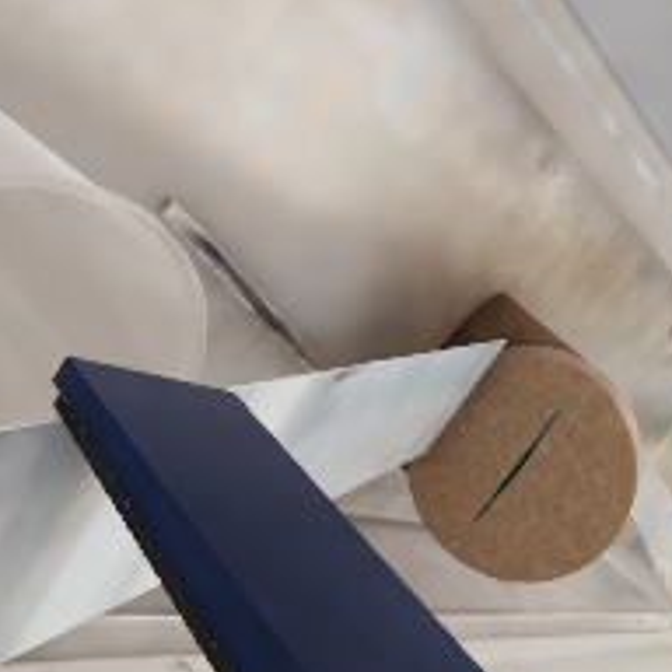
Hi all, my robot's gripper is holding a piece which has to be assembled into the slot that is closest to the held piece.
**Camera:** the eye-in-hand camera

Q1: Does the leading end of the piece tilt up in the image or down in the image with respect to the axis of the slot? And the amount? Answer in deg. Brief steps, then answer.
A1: Leading end at (465, 396)
50 mm back along its center line: (421, 412)
If it were straight, that would be at (423, 414)
The difference has a component of 2.3 px up in the image
At about 3.33 px/mm, that's 2.3 / 3.33 = 0.7 mm
Its tail end leans asin(0.7 / 50) = 1° that way, so its leading end points down in the image
=> 1 degree down
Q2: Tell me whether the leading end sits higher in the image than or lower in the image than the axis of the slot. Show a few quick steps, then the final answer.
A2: Leading end at (465, 396), slot at (517, 467)
Gap along the axis ≈ 0.4 mm
Pushed straight in, it lands at (465, 396)
Its miss has a component of 68.5 px up in the image
Scale that way ≈ 2.87 px/mm
Offset = 68.5 / 2.87 = 23.9 mm
=> higher
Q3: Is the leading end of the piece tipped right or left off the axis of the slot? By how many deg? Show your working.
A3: Leading end at (465, 396)
50 mm back along its center line: (421, 412)
If it were straight, that would be at (423, 414)
The difference has a component of 2.7 px left
At about 3.2 px/mm, that's 2.7 / 3.2 = 0.8 mm
Its tail end leans asin(0.8 / 50) = 1° that way, so its leading end points right
=> 1 degree right
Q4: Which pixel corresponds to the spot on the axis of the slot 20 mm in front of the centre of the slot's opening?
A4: (505, 478)
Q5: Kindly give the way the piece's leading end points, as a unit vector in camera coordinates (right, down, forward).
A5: [0.29, -0.02, 0.96]
